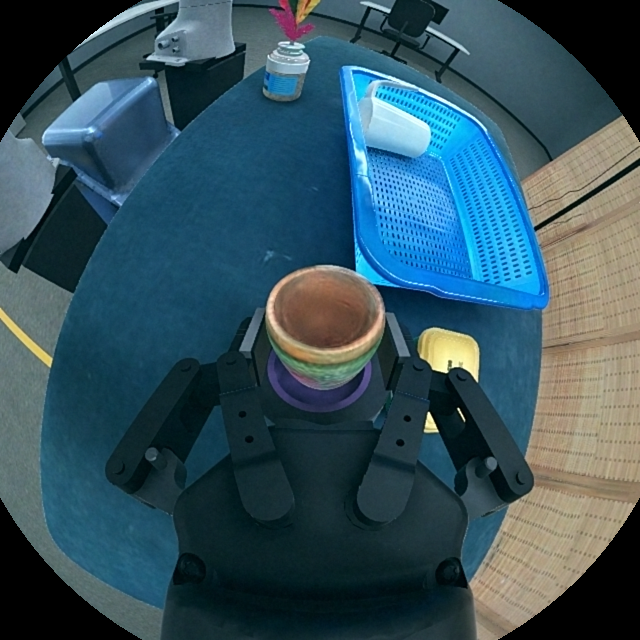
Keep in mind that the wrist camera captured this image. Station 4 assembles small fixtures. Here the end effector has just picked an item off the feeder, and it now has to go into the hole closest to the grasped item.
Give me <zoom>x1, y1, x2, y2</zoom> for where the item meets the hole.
<zoom>210, 250, 430, 470</zoom>
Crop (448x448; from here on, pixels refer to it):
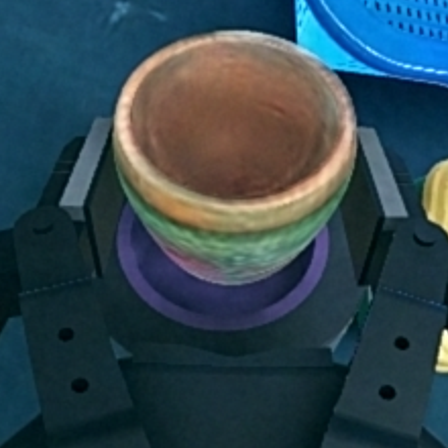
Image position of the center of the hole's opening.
(223, 231)
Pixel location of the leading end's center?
(231, 220)
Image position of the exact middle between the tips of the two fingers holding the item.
(233, 156)
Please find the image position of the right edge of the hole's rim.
(315, 235)
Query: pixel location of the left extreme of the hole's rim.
(131, 225)
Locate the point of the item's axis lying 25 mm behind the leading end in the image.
(233, 174)
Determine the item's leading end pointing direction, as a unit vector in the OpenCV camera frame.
[-0.01, 0.62, 0.78]
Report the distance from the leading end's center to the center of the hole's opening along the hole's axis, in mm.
7
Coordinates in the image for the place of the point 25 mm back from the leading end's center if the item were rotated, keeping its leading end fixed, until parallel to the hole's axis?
(234, 168)
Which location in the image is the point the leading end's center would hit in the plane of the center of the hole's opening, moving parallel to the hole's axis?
(230, 232)
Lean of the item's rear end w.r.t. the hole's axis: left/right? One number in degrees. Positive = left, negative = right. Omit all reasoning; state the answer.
+1
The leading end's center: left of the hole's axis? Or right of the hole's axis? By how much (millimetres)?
2 mm right
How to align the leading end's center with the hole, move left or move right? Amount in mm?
2 mm left
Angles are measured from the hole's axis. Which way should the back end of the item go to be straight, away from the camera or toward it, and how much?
Away from the camera, 5 degrees.
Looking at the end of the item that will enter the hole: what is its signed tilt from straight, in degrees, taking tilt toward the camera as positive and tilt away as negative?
-5°
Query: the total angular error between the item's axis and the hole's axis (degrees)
5
